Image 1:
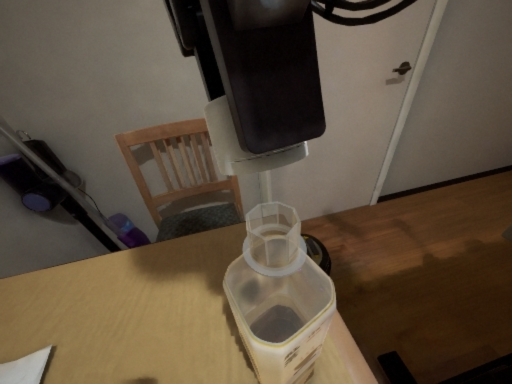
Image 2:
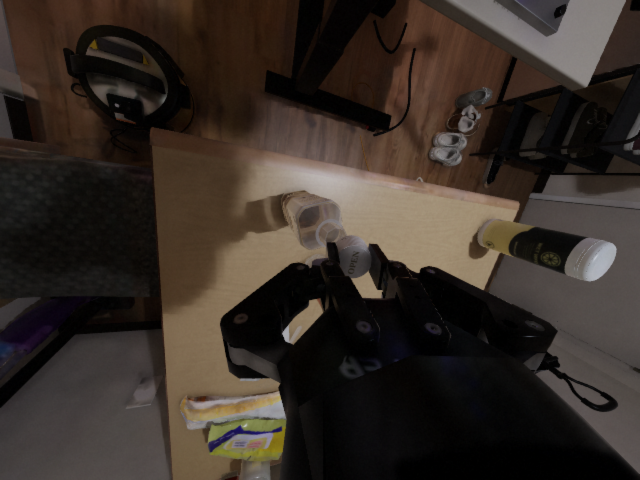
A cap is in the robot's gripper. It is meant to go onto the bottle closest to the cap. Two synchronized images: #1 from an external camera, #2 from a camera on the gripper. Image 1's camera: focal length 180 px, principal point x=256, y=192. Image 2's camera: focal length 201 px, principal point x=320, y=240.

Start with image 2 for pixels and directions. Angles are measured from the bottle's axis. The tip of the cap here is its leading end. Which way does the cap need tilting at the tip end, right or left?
Left
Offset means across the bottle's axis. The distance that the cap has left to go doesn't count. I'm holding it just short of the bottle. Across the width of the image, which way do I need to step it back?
To the left.
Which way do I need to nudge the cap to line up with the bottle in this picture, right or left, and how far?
Left, 1 mm
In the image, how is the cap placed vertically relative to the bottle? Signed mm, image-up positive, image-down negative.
-3 mm
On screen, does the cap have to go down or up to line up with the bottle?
Up
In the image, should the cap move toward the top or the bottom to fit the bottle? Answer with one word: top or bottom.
top
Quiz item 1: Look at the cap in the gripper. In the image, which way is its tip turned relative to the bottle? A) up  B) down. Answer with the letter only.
A
